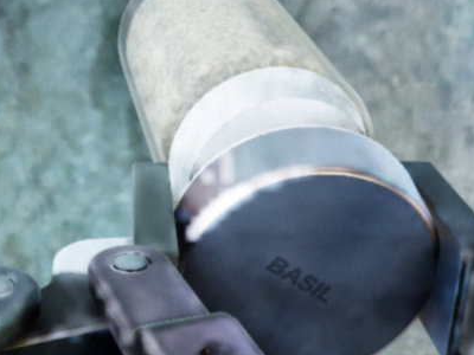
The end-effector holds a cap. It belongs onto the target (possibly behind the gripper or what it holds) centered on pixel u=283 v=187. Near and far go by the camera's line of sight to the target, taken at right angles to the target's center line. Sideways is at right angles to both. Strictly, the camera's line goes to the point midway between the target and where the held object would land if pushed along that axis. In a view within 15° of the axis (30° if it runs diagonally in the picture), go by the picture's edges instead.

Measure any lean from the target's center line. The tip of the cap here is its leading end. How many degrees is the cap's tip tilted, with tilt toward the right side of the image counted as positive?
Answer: 4°
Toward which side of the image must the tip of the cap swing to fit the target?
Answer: Left
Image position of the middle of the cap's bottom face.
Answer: (293, 233)
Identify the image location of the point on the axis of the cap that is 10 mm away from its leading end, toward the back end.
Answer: (306, 268)
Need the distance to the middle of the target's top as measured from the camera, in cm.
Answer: 17.1 cm
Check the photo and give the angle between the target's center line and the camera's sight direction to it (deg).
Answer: 35°
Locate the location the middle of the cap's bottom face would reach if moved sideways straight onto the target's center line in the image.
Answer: (306, 229)
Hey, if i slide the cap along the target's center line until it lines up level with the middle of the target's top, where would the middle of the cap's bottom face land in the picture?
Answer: (271, 191)
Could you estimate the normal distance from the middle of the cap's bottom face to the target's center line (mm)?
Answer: 2.4 mm
